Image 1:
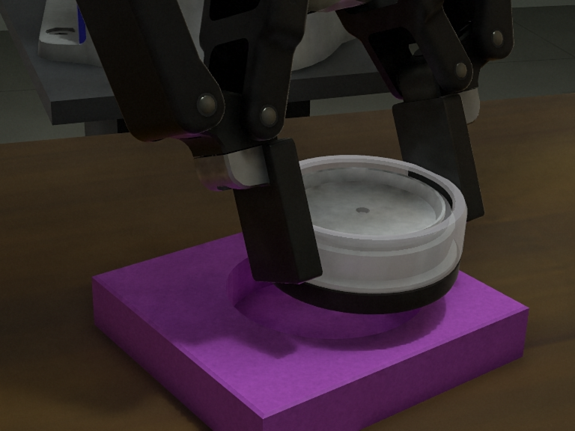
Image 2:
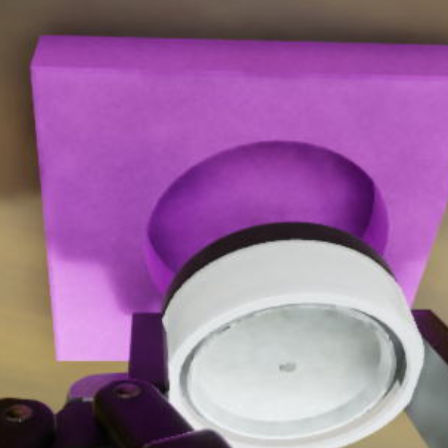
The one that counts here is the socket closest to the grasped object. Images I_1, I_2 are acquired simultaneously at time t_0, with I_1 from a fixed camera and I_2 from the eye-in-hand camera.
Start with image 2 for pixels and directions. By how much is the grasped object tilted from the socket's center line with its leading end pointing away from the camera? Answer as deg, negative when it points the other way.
-2

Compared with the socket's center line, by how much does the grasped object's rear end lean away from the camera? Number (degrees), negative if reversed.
+2

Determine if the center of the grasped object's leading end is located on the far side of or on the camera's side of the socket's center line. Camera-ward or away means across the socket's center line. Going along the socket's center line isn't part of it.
Far side

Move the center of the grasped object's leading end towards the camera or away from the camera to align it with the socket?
Towards
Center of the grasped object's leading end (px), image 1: (358, 264)
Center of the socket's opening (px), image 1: (325, 286)
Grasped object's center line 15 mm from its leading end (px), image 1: (362, 219)
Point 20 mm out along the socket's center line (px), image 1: (328, 227)
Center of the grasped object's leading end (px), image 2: (276, 311)
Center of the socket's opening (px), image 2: (265, 246)
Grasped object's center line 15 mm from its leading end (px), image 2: (286, 357)
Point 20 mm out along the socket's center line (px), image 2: (277, 301)
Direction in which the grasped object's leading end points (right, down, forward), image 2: [-0.02, -0.64, 0.77]
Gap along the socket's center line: 12 mm
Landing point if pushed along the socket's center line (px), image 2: (270, 280)
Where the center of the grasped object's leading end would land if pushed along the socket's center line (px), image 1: (356, 299)

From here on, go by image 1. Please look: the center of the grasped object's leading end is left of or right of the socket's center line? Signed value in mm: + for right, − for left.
+9

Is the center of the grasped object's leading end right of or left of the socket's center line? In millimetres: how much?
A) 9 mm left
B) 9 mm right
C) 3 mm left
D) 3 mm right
B

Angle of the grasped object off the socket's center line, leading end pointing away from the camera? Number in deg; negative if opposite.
+1
